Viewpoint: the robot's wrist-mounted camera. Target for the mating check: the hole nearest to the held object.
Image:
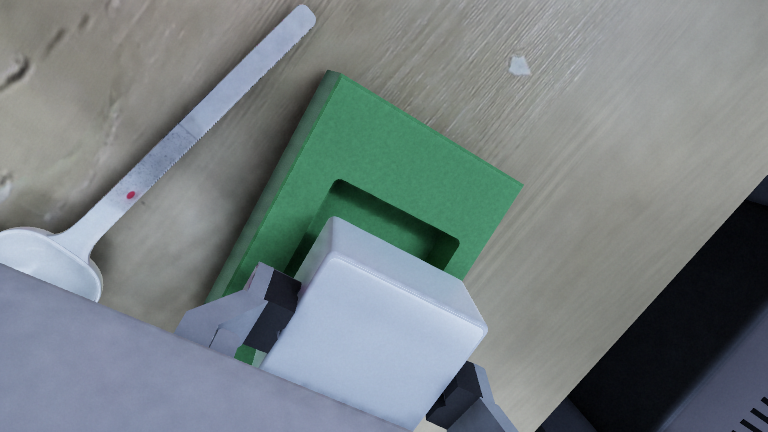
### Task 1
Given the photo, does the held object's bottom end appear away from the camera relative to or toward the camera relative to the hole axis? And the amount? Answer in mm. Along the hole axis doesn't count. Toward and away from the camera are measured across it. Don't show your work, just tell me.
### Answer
7 mm away

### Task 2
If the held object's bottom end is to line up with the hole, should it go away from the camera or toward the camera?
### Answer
Toward

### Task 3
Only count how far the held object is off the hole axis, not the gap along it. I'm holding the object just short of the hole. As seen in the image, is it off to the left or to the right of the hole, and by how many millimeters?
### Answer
To the left, 6 mm

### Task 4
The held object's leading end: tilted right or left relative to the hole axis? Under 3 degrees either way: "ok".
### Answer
Right

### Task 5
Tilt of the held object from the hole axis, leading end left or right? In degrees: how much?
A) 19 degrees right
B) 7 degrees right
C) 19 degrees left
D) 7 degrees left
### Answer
B

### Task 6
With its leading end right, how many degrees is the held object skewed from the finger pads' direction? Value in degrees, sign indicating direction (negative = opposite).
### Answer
-1

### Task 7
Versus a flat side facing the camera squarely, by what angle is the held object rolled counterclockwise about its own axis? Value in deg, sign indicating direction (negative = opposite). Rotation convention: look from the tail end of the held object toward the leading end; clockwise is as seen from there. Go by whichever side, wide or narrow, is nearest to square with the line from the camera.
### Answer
-35

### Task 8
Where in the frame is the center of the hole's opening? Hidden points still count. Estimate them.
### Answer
(365, 273)

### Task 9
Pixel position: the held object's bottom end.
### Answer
(361, 310)

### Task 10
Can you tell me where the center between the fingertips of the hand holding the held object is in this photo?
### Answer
(366, 328)

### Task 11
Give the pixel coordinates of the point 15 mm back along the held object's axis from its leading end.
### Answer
(364, 334)

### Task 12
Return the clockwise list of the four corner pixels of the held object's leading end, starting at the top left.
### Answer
(331, 213), (465, 282), (387, 392), (257, 338)

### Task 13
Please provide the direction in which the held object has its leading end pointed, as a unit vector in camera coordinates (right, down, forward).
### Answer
[-0.10, -0.35, 0.93]

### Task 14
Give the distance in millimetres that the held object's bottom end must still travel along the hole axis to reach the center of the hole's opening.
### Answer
12 mm

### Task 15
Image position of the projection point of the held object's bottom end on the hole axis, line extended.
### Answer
(372, 288)

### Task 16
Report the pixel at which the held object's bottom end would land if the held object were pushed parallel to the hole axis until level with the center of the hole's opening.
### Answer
(356, 293)

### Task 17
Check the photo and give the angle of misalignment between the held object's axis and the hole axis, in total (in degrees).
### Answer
8

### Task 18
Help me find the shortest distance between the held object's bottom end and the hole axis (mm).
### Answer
9
